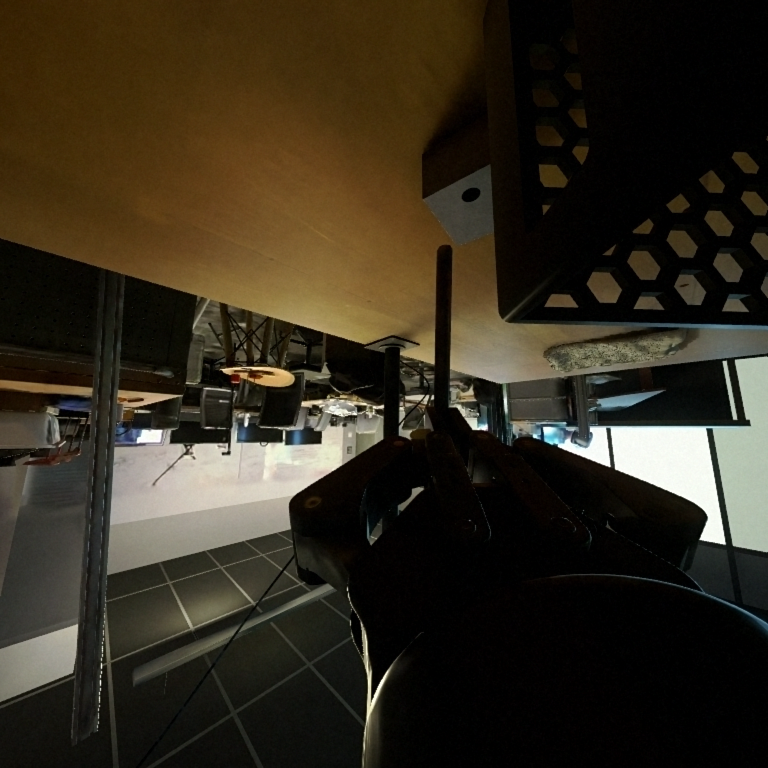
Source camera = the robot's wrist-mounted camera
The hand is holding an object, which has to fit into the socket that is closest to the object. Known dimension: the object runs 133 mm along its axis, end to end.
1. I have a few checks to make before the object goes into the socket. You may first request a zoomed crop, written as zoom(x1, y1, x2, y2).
zoom(370, 160, 520, 310)
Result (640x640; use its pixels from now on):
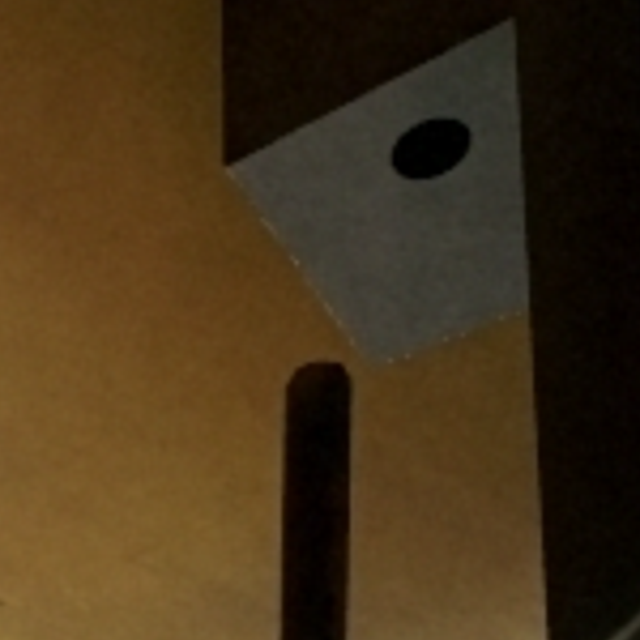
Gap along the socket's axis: 32.8 mm

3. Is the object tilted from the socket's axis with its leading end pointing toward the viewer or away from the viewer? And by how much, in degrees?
Toward, 11°

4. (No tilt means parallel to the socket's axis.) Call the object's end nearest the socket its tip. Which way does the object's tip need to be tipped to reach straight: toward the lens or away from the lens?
Away from the lens, by 11°.
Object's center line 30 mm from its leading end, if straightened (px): [323, 573]
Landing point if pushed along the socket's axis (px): [314, 163]
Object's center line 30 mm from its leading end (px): [314, 590]
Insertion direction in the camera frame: [0.02, -0.99, 0.16]

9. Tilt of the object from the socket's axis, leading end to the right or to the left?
Right
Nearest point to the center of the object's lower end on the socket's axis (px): [439, 360]
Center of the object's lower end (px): [318, 371]
